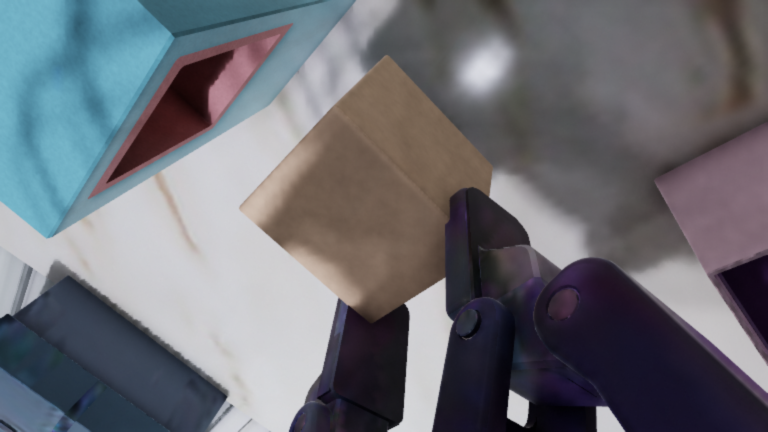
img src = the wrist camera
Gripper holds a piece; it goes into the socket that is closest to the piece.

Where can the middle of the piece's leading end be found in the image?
(317, 125)
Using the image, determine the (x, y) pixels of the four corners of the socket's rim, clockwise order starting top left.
(182, 66), (281, 33), (211, 125), (104, 184)
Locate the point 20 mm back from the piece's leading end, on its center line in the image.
(368, 175)
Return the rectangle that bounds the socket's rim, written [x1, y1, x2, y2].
[104, 33, 281, 184]
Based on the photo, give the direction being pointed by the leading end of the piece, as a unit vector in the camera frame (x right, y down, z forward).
[-0.71, -0.68, -0.21]
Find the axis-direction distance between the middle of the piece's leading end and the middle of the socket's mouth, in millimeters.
27.5 mm
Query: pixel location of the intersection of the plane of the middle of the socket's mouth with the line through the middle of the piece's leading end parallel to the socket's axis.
(242, 51)
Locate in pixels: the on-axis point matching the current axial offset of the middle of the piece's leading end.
(273, 172)
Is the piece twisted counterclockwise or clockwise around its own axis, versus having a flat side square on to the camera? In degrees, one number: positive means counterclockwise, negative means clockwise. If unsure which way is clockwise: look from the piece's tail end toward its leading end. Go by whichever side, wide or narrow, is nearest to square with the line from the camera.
30
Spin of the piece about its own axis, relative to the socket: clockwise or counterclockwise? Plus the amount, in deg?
Counterclockwise, 2 deg
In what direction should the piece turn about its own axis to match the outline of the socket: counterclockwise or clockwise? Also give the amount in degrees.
Clockwise, 2 deg
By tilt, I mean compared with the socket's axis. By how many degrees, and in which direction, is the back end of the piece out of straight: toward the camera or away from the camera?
2°, away from the camera
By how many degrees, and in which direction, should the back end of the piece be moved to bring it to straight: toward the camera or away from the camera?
2°, toward the camera
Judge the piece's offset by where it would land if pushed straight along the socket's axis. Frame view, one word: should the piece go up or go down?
down
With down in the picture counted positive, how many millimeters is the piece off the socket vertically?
-18.2 mm
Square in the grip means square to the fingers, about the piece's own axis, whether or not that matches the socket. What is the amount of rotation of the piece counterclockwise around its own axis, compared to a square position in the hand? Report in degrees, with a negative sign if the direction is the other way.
-1
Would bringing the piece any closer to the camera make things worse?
Yes
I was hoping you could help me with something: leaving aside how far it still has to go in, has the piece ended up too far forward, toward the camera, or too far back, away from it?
forward
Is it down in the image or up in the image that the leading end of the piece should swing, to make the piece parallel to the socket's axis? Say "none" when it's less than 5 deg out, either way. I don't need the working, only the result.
none
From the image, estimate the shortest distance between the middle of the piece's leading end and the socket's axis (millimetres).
19.5 mm
